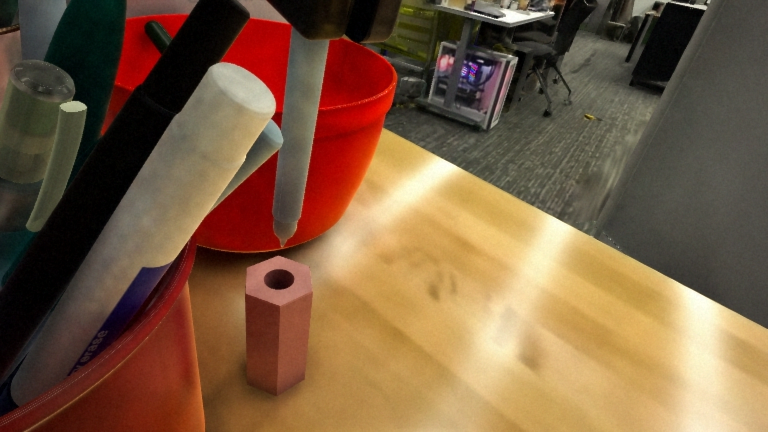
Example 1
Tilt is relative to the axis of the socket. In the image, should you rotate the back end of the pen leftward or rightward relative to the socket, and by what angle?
Leftward, 4°
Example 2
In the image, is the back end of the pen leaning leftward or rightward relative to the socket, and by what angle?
Rightward, 4°
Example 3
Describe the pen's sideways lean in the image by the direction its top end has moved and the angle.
Right, 4°
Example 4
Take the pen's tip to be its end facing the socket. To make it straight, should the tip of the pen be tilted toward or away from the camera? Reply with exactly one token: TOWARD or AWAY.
TOWARD
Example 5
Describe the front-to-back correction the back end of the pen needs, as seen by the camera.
Leaning away from the camera
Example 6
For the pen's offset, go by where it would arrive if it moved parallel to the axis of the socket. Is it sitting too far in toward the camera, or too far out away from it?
Too far out away from it
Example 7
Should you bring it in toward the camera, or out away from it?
In toward the camera
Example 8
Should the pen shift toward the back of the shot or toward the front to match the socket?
Toward the front
